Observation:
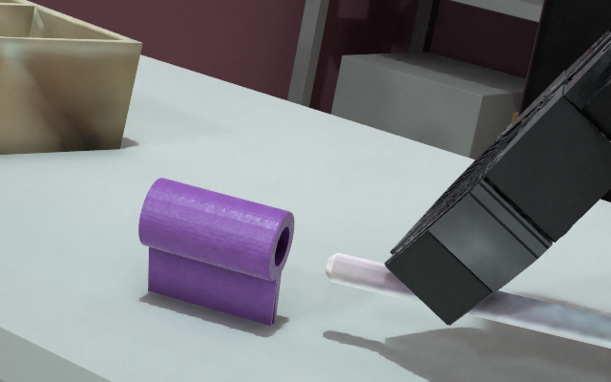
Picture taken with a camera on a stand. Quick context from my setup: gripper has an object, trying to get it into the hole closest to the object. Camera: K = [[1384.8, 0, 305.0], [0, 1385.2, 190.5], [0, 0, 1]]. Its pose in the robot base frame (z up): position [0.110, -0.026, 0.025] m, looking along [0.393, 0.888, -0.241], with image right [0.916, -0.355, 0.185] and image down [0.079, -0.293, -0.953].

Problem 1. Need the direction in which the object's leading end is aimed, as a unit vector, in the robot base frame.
[-0.84, 0.54, -0.01]
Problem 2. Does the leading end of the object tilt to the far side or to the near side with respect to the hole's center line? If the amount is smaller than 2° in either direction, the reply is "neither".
near side
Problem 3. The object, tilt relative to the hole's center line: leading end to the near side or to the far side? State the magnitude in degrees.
near side, 5°
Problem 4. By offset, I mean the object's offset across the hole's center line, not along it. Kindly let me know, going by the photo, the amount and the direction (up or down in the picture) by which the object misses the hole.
Down, 2 mm
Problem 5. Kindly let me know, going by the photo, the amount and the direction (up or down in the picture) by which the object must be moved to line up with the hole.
Up, 2 mm
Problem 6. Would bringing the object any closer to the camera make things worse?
No
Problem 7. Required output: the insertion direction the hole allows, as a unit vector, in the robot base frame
[-0.78, 0.62, 0.00]
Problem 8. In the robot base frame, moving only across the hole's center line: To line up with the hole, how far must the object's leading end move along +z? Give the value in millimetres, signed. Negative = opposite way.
4
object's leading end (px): [327, 265]
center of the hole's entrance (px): [282, 246]
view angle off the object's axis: 83°
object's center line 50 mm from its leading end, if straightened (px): [490, 310]
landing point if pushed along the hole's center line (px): [287, 254]
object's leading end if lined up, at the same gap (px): [323, 257]
